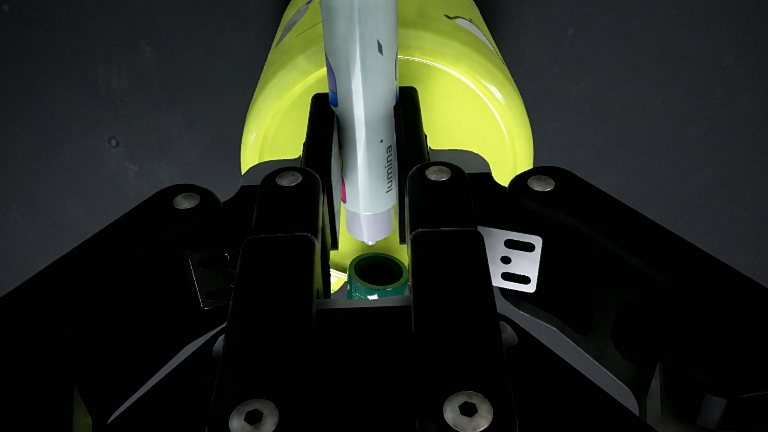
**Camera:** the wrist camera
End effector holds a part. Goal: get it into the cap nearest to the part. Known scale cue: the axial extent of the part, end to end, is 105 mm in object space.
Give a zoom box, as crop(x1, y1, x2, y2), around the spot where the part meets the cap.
crop(240, 30, 520, 310)
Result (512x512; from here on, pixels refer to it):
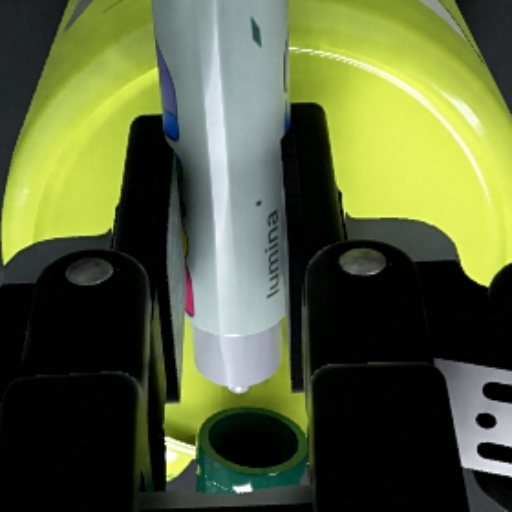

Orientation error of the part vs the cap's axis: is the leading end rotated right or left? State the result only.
right

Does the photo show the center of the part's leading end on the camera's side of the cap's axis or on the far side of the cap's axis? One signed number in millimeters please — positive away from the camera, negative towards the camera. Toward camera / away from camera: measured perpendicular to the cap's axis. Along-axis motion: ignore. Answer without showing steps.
-3.4

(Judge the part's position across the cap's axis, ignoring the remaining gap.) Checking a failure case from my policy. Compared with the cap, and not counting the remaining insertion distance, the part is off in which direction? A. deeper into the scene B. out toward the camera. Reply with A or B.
B

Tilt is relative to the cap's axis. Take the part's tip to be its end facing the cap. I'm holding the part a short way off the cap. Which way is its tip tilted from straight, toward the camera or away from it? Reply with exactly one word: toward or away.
away

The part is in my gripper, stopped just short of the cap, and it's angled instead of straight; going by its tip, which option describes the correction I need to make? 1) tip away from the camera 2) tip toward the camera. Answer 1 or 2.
2
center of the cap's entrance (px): (253, 439)
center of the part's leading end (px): (239, 389)
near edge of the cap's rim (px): (250, 467)
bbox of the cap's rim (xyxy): [208, 412, 298, 467]
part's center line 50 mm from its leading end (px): (224, 117)
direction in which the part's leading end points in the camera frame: [0.02, 0.72, 0.69]
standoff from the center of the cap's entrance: 11.9 mm
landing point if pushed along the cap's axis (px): (232, 449)
